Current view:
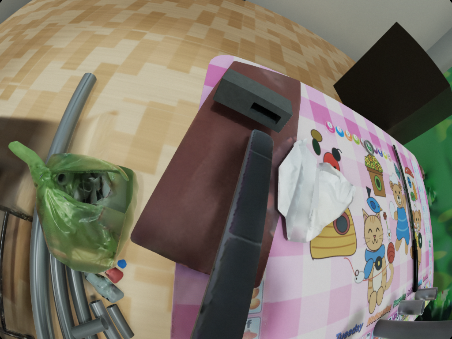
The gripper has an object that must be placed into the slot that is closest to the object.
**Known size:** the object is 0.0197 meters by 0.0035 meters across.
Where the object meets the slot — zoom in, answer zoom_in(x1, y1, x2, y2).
zoom_in(210, 80, 330, 200)
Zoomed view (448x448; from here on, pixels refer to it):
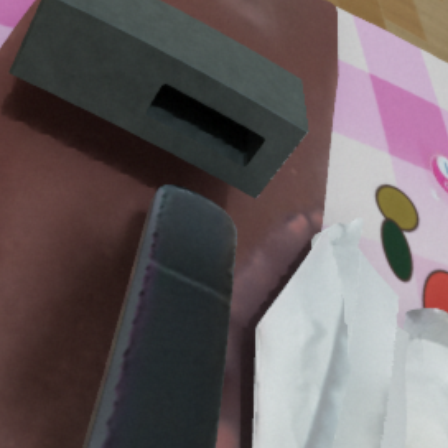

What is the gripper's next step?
Tilt the object's tail end 4.3 degrees to the far side, pivoting on its leading end. Shift the object 16.6 mm to the near side. Then push it straight in.

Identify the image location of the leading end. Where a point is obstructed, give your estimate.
(197, 199)

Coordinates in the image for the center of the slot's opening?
(205, 126)

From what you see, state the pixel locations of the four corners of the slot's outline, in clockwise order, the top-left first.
(163, 82), (266, 139), (245, 168), (144, 114)

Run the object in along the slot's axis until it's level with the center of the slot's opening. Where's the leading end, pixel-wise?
(198, 190)

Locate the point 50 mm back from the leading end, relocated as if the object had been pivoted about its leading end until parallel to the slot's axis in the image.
(175, 367)
